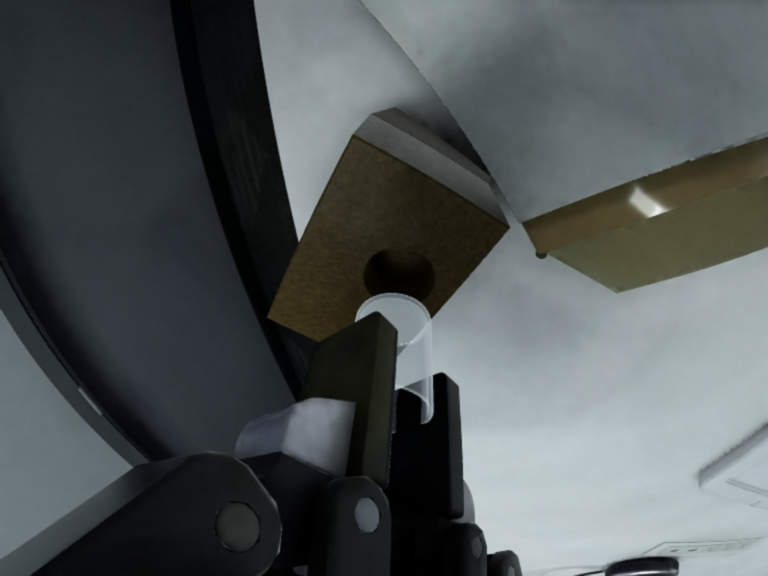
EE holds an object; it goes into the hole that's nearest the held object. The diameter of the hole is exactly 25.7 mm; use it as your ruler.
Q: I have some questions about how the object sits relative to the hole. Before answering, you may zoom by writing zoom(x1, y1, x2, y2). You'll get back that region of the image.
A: zoom(330, 210, 500, 380)
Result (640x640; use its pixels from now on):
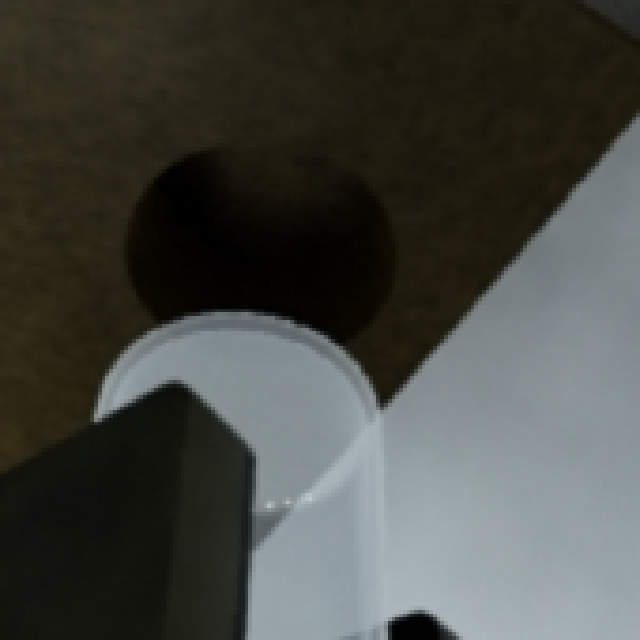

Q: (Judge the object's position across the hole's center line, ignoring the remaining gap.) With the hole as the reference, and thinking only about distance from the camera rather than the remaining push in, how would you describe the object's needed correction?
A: Further from the camera

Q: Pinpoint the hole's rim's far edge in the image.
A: [250, 363]

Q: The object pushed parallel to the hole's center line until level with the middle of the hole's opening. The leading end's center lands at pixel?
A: [257, 240]

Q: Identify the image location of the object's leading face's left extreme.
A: [100, 402]

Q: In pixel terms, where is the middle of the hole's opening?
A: [260, 259]

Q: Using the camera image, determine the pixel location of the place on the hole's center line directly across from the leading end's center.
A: [244, 436]

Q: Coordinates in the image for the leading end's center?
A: [240, 416]

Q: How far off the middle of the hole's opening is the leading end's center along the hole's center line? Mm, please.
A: 24.2 mm
